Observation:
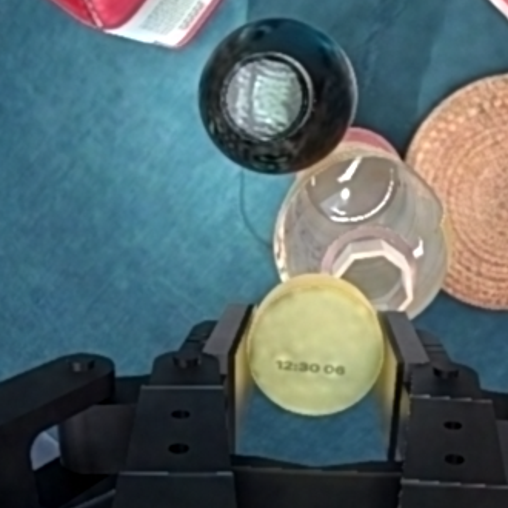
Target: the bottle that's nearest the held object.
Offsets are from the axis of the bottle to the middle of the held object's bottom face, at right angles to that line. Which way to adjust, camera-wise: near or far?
Far.

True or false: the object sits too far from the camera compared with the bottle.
False

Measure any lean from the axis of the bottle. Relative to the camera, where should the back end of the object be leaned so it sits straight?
Away from the camera

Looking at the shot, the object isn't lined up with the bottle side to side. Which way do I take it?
Right

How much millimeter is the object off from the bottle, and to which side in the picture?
16 mm to the left
